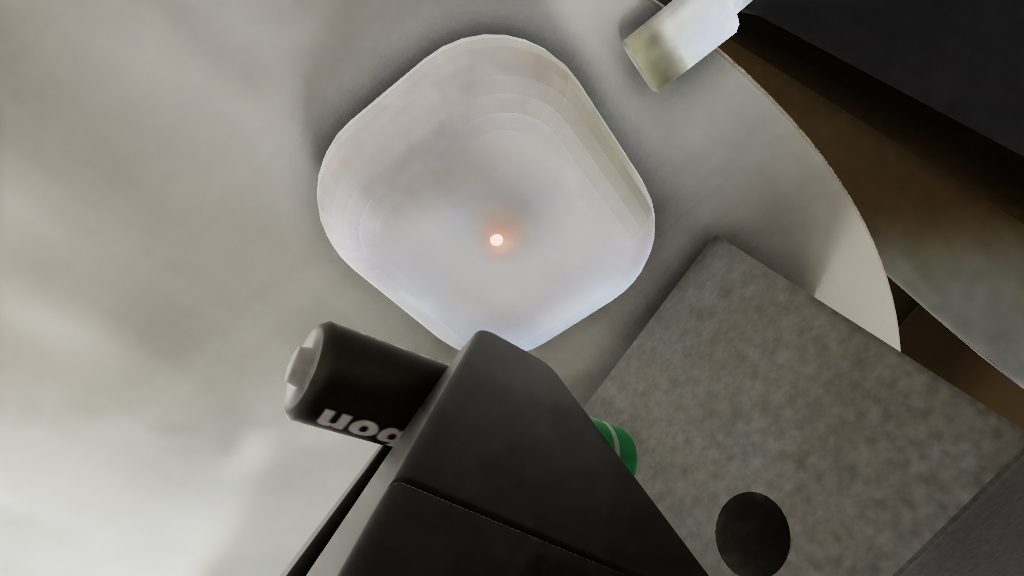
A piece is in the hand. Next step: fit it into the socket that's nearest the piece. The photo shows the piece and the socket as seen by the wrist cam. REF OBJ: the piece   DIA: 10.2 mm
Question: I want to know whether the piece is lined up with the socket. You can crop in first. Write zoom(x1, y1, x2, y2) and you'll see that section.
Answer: zoom(560, 296, 840, 576)
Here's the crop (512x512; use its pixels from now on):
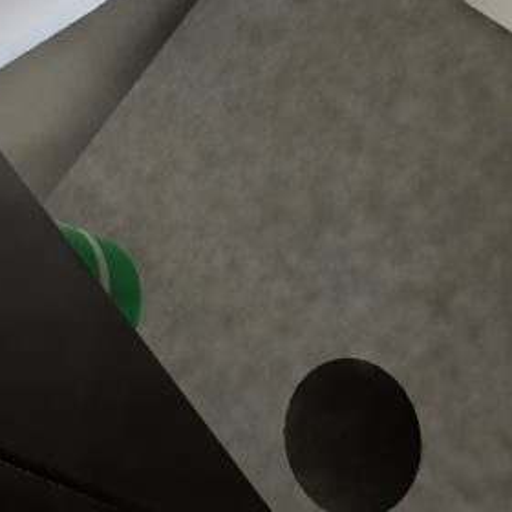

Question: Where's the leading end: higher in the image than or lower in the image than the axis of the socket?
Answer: higher

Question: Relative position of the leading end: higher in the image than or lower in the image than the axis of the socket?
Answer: higher

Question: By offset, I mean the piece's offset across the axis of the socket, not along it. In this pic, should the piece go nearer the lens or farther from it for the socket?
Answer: Nearer

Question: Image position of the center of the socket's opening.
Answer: (349, 436)

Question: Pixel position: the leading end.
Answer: (94, 309)

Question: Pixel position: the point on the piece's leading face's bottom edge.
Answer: (76, 380)

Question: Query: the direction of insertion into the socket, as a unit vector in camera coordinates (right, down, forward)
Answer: [0.79, 0.38, 0.48]

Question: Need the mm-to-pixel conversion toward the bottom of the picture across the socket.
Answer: 12.0

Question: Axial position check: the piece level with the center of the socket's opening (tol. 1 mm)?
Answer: no

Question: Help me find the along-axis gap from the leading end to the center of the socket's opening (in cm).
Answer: 3.18 cm

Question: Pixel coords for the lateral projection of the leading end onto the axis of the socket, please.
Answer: (90, 358)

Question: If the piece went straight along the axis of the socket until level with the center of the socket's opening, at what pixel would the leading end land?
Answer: (347, 394)
